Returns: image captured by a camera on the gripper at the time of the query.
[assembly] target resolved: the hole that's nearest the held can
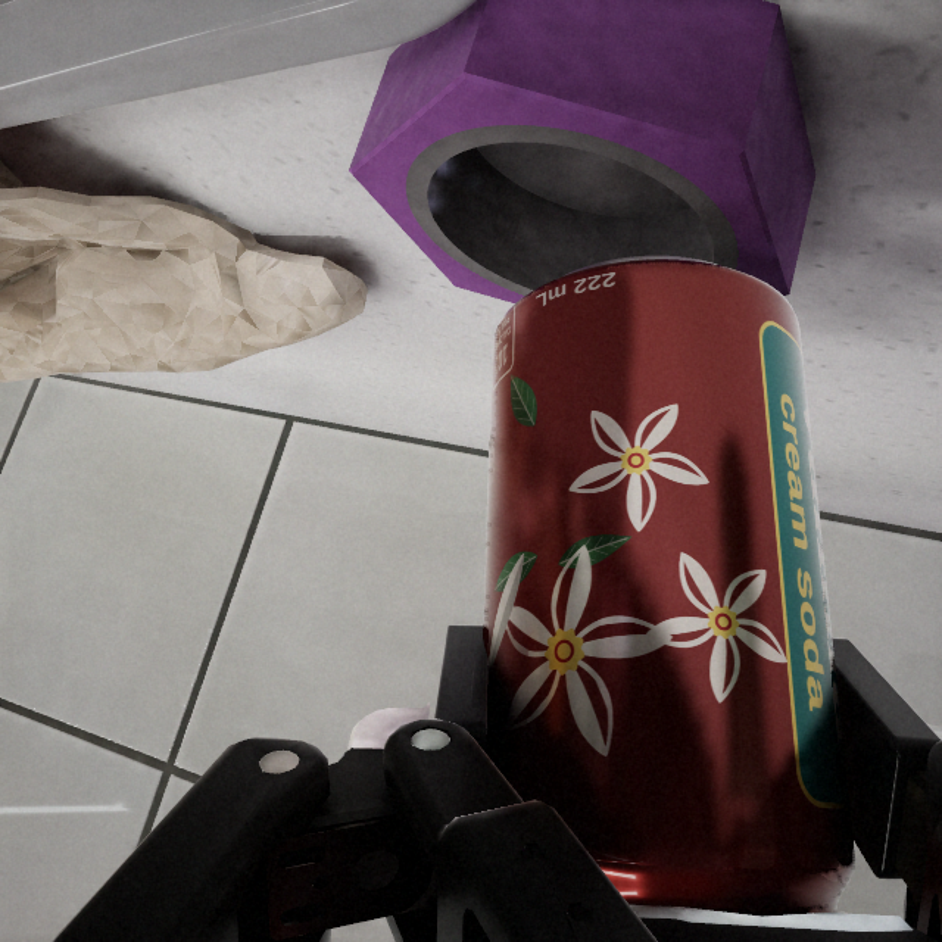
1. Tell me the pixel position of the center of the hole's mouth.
[566, 234]

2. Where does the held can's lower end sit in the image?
[640, 322]

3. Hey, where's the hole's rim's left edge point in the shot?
[427, 200]

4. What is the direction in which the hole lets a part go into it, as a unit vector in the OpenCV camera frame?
[0.28, -0.93, 0.23]

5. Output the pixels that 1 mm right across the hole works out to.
4.9

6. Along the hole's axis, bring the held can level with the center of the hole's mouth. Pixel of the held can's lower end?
[659, 250]

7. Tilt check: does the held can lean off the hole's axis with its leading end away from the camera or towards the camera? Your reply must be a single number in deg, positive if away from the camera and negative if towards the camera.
7

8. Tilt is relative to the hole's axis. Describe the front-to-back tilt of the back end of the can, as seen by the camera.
Leaning toward the camera

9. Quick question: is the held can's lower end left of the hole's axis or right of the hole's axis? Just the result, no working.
Right

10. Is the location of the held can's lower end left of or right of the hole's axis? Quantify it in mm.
18.7 mm right

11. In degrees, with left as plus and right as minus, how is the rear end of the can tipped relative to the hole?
-14°

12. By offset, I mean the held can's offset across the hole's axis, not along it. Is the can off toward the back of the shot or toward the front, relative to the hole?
Toward the front

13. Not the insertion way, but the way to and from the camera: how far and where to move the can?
3.0 mm farther from the camera

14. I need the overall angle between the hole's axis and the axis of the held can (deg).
16
